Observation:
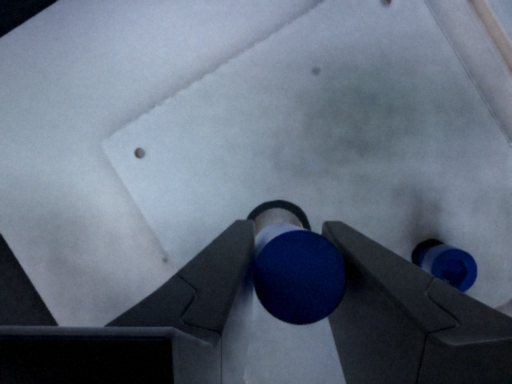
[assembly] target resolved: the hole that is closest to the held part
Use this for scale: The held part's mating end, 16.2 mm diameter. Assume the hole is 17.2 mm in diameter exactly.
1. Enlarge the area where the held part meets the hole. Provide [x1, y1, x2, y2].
[150, 184, 350, 384]
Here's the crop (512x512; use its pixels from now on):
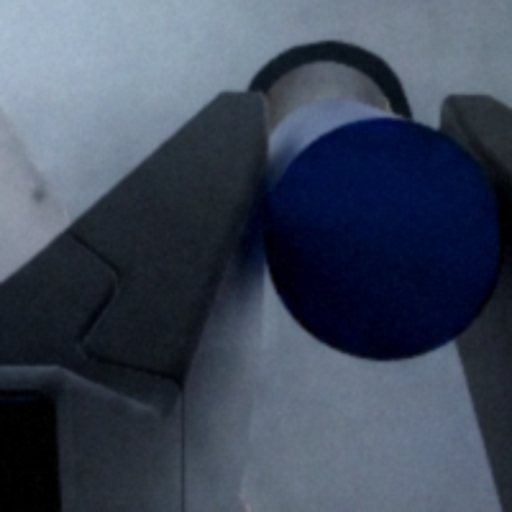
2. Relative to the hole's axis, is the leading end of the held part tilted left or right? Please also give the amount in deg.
left, 2°
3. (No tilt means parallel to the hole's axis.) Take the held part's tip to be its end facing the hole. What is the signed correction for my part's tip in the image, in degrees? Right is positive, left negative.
2°
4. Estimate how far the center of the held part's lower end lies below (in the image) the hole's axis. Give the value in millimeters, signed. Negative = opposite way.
1.8
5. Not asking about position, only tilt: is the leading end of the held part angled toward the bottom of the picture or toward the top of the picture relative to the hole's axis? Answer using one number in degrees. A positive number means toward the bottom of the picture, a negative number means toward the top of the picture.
5
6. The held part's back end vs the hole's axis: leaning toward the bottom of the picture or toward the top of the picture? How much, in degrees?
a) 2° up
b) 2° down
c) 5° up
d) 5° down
c
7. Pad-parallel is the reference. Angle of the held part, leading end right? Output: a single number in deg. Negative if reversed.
1
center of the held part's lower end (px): (335, 173)
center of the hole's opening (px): (324, 130)
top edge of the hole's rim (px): (324, 61)
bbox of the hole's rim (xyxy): [255, 61, 393, 198]
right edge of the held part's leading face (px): (410, 173)
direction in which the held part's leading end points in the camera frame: [-0.01, 0.04, 1.00]
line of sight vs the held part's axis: 6°
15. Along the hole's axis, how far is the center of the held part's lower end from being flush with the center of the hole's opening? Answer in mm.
Can't tell exactly from nearly end-on: about 15 to 31 mm. A side view would settle it.
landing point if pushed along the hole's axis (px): (331, 145)
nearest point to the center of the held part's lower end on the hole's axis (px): (327, 156)
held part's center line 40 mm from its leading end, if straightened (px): (349, 266)
